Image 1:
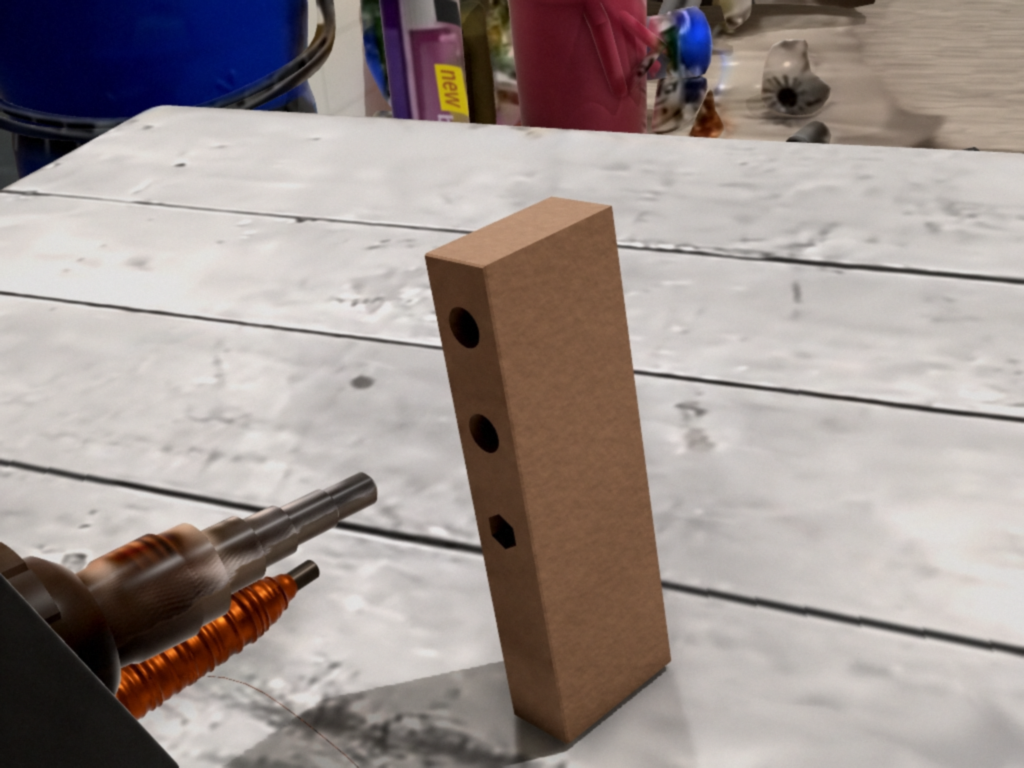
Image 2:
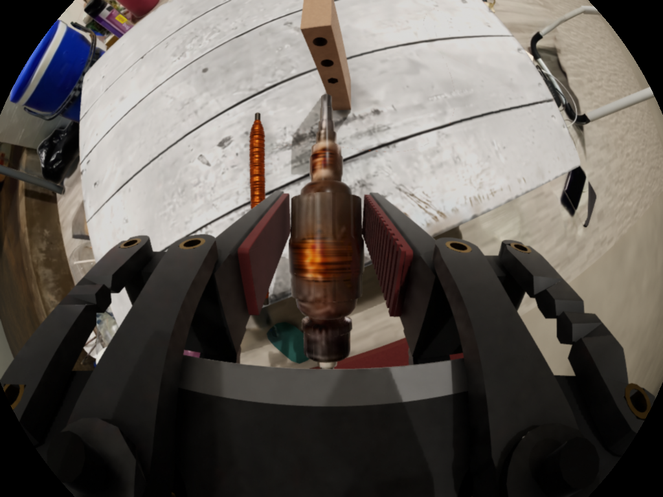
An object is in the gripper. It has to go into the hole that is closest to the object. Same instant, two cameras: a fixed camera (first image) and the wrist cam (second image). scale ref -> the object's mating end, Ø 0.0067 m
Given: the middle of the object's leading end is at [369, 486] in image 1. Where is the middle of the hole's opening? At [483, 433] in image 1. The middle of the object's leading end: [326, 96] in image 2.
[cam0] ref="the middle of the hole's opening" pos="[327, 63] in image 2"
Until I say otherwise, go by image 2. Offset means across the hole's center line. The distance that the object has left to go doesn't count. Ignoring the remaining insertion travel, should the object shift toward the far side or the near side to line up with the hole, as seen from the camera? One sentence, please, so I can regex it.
It should shift toward the far side.
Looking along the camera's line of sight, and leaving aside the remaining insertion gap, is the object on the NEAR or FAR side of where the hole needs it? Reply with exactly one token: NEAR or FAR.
NEAR
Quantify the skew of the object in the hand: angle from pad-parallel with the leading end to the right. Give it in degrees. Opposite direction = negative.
-0.9
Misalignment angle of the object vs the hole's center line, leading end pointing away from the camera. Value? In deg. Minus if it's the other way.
4.6
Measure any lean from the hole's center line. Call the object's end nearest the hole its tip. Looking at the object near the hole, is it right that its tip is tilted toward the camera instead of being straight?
No
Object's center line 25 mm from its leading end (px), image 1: [243, 548]
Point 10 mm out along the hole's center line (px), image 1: [442, 457]
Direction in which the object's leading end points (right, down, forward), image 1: [0.70, -0.33, 0.63]
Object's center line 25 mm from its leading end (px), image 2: [326, 135]
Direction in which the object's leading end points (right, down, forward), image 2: [0.00, -1.00, -0.01]
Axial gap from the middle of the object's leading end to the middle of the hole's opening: 26.1 mm
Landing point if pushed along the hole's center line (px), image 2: [327, 60]
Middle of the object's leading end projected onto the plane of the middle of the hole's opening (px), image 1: [483, 421]
